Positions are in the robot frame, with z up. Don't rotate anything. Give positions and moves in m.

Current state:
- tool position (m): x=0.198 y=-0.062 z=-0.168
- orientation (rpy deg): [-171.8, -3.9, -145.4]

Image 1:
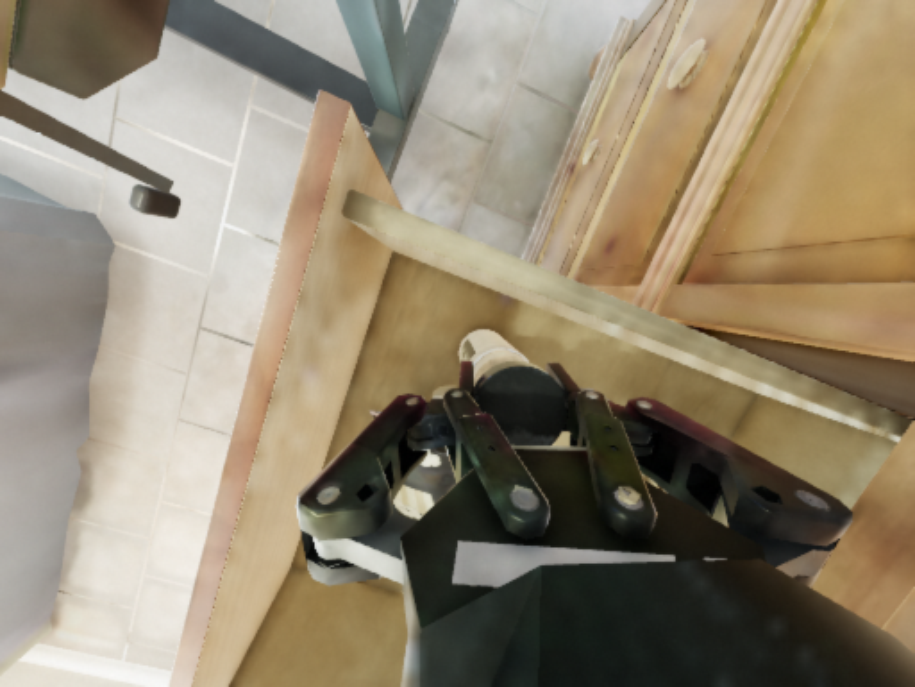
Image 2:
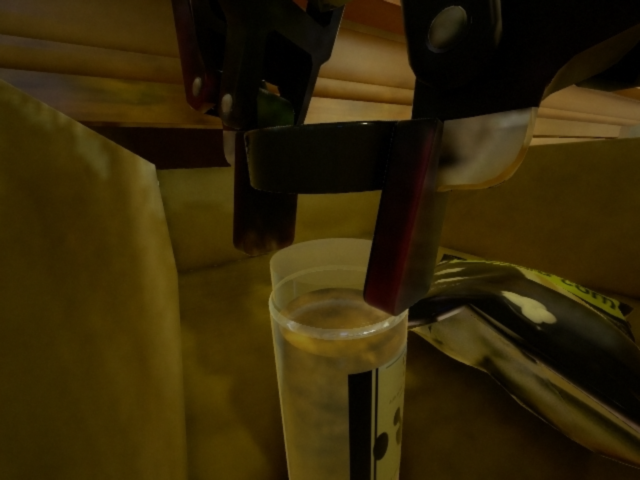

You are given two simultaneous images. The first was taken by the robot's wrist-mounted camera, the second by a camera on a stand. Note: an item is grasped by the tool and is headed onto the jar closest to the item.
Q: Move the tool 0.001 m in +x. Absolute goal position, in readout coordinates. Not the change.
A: x=0.199 y=-0.062 z=-0.168

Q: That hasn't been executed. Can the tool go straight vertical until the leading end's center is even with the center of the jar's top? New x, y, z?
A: x=0.198 y=-0.062 z=-0.190
